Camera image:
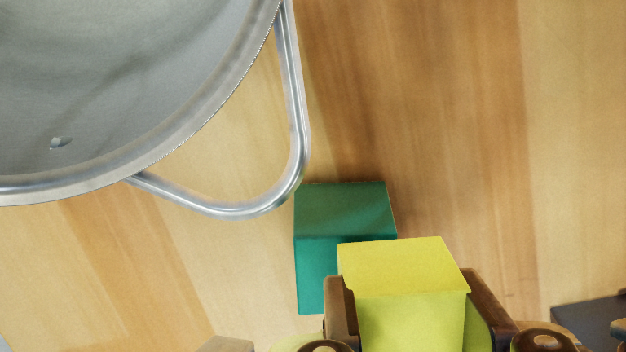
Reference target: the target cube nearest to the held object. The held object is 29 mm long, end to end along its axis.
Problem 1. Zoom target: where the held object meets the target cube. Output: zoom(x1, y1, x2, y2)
zoom(220, 12, 560, 352)
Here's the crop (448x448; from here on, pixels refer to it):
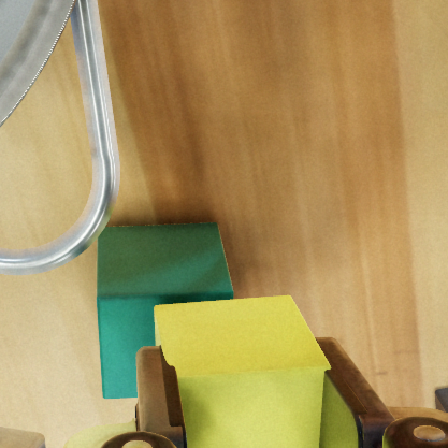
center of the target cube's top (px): [165, 348]
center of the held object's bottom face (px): [223, 359]
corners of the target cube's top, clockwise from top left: [95, 297], [235, 291], [230, 395], [101, 401]
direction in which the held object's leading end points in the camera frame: [-0.06, -0.35, 0.93]
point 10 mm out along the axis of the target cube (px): [168, 379]
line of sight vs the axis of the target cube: 40 degrees
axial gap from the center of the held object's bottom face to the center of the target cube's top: 5.0 mm
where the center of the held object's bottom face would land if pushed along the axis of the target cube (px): [220, 344]

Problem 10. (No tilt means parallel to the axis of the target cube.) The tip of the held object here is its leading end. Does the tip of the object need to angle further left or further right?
Further right

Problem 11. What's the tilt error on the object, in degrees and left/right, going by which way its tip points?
4° left

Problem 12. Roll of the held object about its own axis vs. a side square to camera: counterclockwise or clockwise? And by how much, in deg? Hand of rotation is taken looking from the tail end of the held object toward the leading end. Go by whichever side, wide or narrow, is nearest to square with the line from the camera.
clockwise, 16 degrees

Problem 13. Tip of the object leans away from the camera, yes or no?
Yes

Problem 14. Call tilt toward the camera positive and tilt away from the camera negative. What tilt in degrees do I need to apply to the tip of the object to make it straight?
+10°
